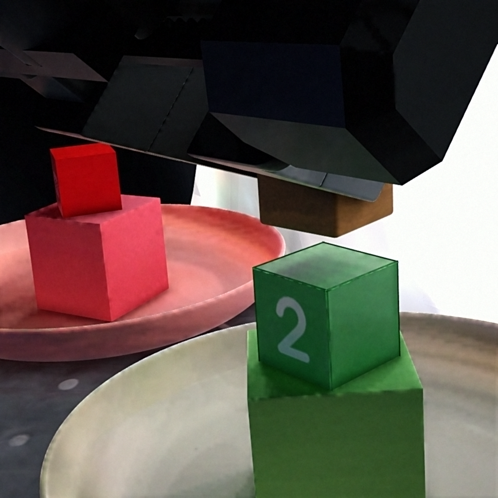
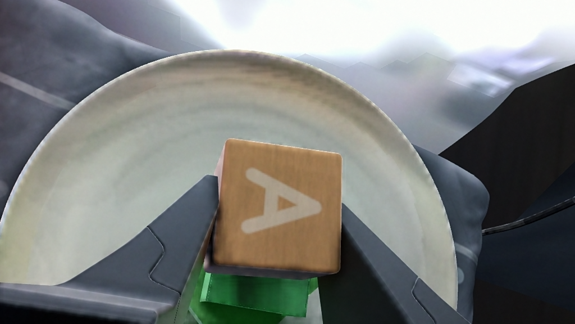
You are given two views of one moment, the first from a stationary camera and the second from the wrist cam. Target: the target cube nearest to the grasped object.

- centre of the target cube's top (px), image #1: (324, 264)
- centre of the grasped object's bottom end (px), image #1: (327, 219)
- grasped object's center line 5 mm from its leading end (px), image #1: (326, 203)
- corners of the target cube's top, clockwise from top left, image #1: (250, 268), (323, 242), (400, 261), (326, 291)
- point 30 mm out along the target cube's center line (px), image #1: (320, 164)
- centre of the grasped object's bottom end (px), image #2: (259, 225)
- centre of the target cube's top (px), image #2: (265, 257)
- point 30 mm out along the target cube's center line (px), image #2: (289, 245)
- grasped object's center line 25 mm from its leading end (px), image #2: (279, 207)
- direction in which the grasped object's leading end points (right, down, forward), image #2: [-0.25, 0.29, 0.92]
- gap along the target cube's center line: 11 mm
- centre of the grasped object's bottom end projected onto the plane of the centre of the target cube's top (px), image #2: (252, 230)
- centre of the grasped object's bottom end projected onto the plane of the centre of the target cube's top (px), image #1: (328, 255)

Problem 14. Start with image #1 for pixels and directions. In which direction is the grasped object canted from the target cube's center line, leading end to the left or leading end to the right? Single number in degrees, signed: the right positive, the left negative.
0

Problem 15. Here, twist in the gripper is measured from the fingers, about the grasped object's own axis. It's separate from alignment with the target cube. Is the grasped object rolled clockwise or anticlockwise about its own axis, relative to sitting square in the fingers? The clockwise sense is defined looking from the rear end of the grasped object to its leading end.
anticlockwise

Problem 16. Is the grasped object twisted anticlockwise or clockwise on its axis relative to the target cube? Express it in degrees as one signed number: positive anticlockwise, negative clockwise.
6

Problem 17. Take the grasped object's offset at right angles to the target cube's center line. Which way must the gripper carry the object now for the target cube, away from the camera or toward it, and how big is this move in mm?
Toward the camera, 9 mm.

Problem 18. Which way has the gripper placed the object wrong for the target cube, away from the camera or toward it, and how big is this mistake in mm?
Away from the camera, 9 mm.
